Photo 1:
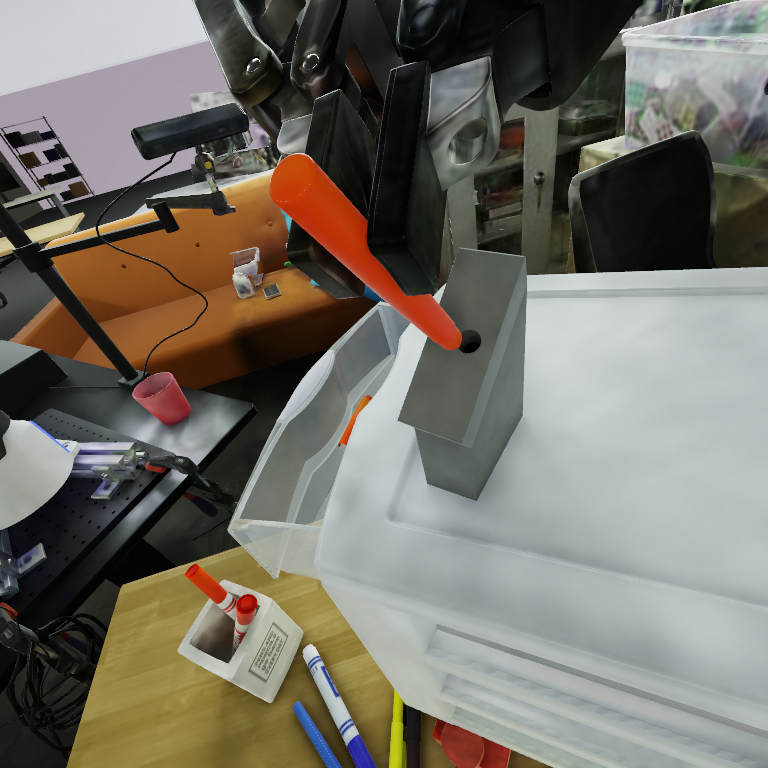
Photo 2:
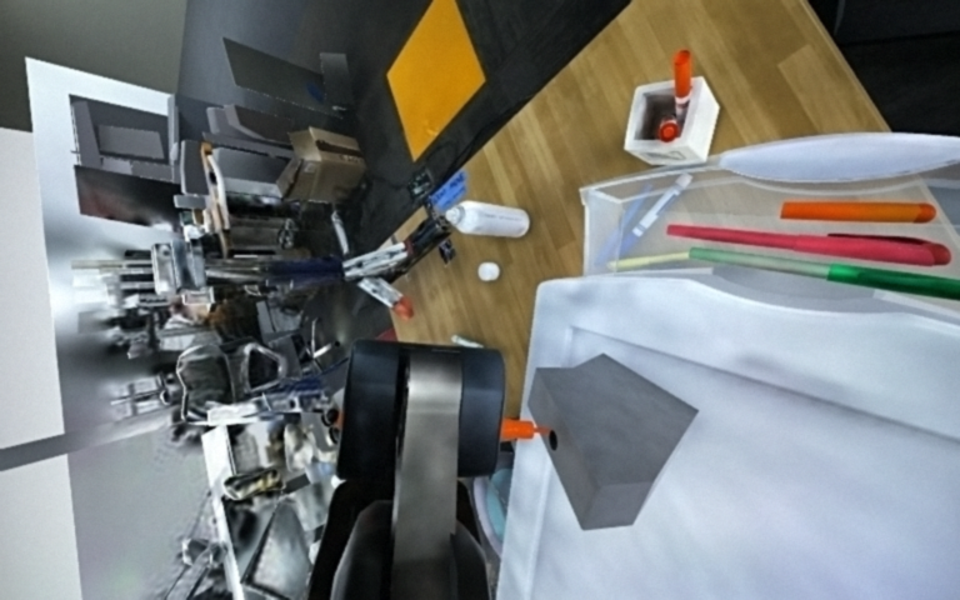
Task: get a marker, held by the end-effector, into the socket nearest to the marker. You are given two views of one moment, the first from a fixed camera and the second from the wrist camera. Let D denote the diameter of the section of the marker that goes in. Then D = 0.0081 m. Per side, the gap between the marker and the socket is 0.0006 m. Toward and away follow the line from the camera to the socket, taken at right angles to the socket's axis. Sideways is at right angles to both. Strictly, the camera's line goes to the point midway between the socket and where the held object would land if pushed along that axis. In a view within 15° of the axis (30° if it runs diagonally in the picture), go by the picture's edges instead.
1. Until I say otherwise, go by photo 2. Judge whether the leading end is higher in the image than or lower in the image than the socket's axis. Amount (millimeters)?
higher, 4.2 mm

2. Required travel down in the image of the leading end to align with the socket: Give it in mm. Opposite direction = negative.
4.2

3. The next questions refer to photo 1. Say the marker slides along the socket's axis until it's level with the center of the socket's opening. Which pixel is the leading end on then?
(458, 346)

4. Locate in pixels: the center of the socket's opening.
(468, 341)

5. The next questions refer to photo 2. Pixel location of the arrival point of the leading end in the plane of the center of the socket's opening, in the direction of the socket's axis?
(552, 431)

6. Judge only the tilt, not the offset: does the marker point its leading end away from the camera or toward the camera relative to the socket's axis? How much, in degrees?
toward, 1°

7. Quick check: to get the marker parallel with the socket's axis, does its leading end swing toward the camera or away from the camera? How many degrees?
away, 1°

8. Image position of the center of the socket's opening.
(553, 440)

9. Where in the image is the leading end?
(549, 431)

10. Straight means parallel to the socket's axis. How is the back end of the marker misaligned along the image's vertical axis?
Tilted up

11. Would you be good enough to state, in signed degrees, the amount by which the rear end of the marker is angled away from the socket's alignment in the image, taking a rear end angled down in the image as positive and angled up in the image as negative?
-5°

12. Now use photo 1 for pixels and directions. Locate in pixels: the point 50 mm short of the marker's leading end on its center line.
(408, 296)

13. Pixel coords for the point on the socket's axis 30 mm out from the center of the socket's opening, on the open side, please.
(452, 309)

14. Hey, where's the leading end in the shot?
(457, 345)

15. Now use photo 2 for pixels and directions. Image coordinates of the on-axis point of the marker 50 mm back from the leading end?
(448, 425)
